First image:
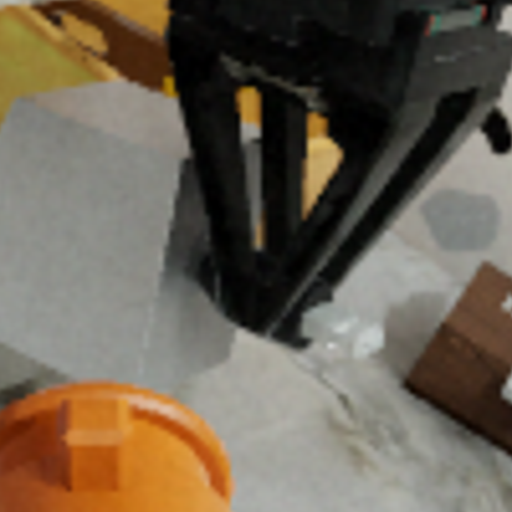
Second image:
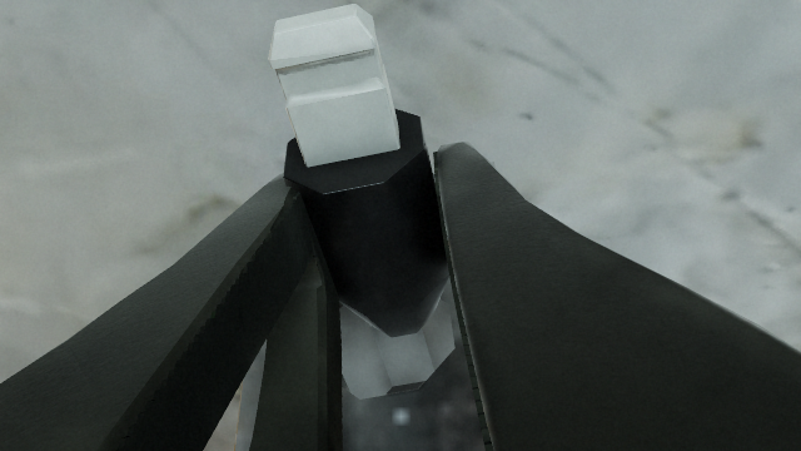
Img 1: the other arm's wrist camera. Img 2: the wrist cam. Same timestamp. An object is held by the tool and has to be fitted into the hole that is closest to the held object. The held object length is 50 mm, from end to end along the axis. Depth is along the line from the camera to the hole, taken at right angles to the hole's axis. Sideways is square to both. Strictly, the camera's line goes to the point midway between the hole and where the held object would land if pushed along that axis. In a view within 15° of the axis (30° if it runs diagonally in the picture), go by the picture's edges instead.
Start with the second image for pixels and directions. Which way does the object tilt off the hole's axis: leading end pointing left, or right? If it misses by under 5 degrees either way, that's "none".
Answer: none
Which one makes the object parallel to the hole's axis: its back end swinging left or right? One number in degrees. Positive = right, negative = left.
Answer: -1
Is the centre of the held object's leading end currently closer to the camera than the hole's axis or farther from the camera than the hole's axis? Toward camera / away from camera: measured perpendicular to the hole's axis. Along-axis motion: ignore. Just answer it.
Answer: farther
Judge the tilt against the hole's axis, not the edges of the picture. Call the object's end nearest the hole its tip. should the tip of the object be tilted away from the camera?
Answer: yes
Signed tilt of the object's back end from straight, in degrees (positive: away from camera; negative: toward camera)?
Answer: +2°
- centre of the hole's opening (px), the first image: (210, 253)
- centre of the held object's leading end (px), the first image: (205, 268)
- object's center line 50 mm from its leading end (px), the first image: (374, 345)
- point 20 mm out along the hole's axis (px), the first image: (276, 280)
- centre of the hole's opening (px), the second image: (385, 337)
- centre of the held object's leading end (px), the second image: (402, 313)
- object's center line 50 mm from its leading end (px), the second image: (315, 16)
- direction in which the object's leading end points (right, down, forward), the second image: [0.20, 0.74, 0.65]
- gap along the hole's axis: 0.1 cm
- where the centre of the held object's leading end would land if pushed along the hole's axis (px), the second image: (404, 319)
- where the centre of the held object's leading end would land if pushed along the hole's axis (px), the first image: (201, 266)
